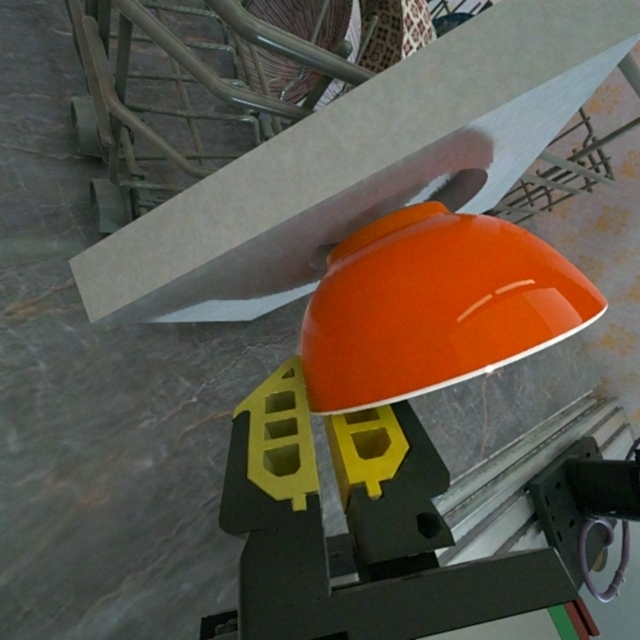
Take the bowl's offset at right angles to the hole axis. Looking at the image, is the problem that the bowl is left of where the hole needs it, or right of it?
It's left of it.

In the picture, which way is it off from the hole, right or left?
left

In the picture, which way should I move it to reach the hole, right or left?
right

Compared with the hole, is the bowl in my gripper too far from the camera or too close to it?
It's too close to the camera.
